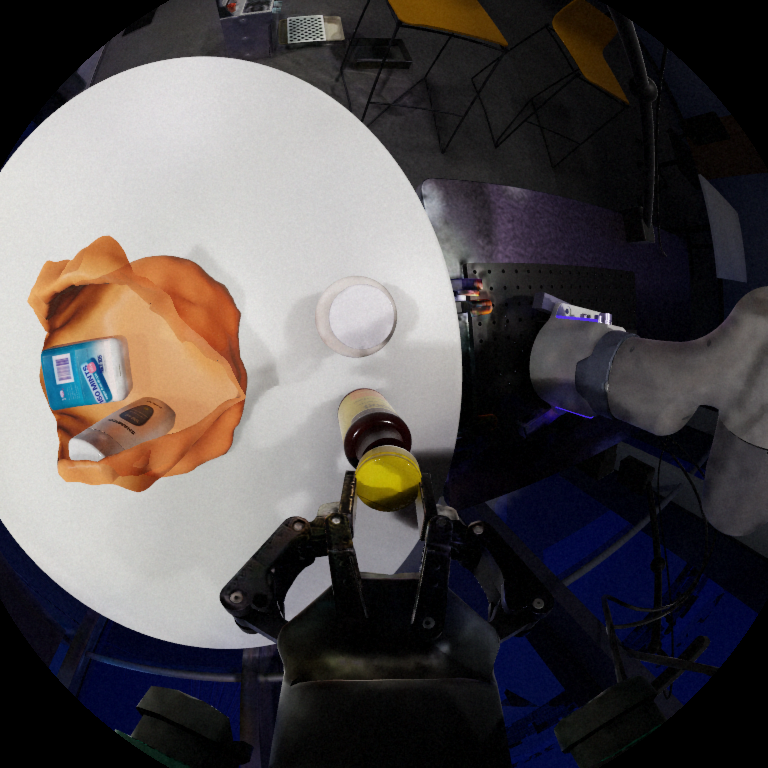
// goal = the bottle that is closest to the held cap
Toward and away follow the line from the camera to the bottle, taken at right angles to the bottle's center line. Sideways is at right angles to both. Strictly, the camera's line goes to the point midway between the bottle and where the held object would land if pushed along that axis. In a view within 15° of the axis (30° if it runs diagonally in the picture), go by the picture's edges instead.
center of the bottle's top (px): (386, 460)
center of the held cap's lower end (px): (388, 473)
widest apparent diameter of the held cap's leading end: 63 px
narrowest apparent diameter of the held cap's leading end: 54 px
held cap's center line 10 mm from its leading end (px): (387, 482)
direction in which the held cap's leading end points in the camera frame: [0.03, -0.23, 0.97]
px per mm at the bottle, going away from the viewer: 1.3
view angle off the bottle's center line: 29.8°
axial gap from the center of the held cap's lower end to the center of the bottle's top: 7.5 mm
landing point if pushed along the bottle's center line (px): (385, 468)

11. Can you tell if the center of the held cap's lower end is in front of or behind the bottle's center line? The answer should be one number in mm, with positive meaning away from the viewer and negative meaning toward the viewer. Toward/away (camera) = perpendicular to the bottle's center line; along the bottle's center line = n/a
5.0

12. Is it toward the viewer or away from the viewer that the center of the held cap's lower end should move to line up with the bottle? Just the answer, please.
toward

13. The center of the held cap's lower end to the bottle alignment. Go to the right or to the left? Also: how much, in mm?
2.2 mm right

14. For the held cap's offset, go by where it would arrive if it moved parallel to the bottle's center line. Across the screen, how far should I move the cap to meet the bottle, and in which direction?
2.2 mm to the right

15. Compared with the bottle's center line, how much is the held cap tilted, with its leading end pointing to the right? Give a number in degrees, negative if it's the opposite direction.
13.0

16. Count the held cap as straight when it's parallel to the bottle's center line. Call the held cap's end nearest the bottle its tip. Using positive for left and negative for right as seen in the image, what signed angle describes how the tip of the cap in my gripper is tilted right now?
-13.0°
